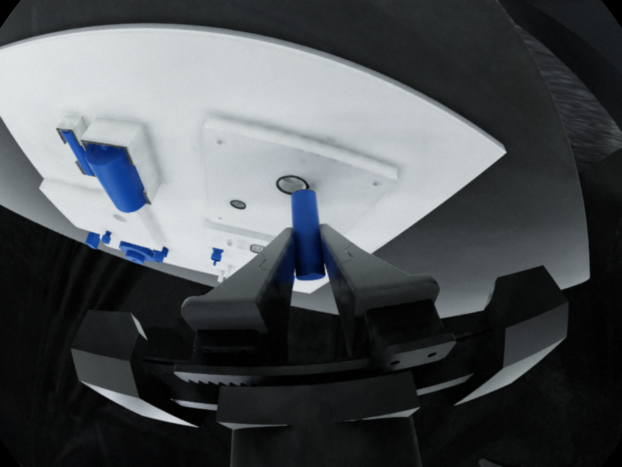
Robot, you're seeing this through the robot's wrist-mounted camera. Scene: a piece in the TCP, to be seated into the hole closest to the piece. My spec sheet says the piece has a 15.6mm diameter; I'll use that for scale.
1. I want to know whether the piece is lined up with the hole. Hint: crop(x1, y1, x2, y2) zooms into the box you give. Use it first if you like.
crop(240, 170, 370, 300)
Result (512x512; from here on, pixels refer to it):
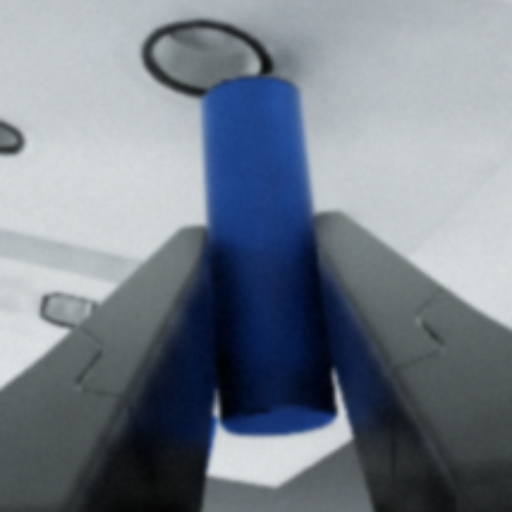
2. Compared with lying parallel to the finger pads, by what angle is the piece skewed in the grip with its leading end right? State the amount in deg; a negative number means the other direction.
0
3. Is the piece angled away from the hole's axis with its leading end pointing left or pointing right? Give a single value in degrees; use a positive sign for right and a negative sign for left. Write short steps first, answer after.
Leading end at (250, 100)
30 mm back along its center line: (267, 288)
If it were straight, that would be at (225, 282)
The difference has a component of 42.5 px right
At about 7.3 px/mm, that's 42.5 / 7.3 = 5.8 mm
Its back end leans asin(5.8 / 30) = 11° that way, so its leading end points left
=> -11
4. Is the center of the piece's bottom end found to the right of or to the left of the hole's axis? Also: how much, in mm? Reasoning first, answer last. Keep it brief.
Leading end at (250, 100), hole at (206, 61)
Gap along the axis ≈ 7.0 mm
Pushed straight in, it lands at (255, 63)
Its miss has a component of 49.2 px right
Scale that way ≈ 6.48 px/mm
Offset = 49.2 / 6.48 = 7.6 mm
=> 7.6 mm right
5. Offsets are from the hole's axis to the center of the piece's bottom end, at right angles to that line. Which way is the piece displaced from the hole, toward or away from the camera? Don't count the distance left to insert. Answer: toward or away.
toward
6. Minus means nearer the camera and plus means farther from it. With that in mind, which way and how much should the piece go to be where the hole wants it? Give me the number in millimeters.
+1.7 mm
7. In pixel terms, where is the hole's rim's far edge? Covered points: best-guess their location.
(202, 92)
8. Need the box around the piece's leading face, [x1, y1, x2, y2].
[198, 72, 301, 126]
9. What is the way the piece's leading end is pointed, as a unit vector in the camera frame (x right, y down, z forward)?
[-0.09, -0.92, 0.38]
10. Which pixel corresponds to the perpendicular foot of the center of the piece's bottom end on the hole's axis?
(199, 99)
